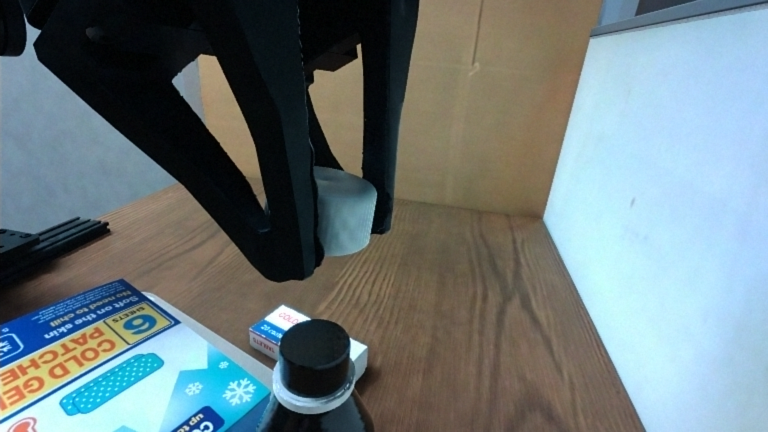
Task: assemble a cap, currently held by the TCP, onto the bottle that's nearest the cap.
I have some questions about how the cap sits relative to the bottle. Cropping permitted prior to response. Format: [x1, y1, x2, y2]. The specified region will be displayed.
[100, 22, 510, 432]
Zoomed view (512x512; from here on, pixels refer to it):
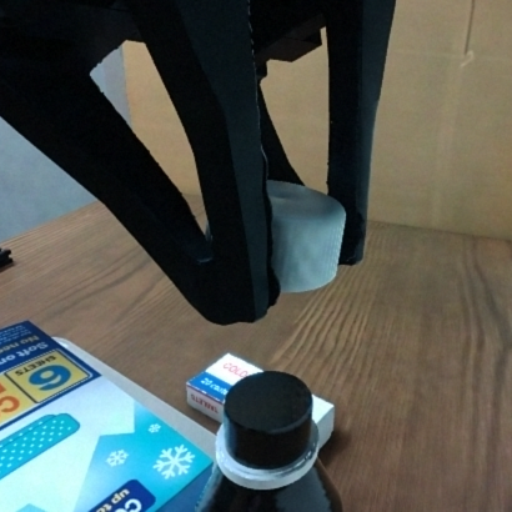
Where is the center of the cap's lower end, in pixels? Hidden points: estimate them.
(271, 261)
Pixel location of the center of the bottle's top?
(268, 397)
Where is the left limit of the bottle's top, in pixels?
(222, 399)
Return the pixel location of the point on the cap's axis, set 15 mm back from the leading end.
(280, 199)
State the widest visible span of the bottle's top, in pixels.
91 px
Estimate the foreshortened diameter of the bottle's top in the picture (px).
61 px
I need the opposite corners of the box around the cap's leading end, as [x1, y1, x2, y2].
[202, 236, 336, 292]
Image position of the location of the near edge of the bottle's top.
(268, 431)
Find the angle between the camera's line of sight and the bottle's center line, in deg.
49°
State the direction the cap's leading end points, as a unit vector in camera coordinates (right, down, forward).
[-0.19, 0.92, 0.35]
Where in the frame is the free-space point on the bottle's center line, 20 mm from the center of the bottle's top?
(269, 338)
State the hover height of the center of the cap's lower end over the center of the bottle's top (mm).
46.2 mm
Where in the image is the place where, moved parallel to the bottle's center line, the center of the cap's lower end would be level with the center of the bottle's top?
(268, 416)
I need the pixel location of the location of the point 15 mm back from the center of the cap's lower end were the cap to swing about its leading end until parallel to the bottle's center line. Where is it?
(272, 199)
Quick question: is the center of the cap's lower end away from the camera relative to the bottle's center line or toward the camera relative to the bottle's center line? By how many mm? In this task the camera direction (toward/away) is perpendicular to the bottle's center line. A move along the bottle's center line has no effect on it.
Toward, 7.2 mm
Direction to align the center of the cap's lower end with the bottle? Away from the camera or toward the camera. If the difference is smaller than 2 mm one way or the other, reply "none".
Away
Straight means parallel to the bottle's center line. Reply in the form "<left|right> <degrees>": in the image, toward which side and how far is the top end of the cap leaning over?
right 6
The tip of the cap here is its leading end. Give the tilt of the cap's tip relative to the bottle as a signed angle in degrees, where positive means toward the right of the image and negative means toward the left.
-6°
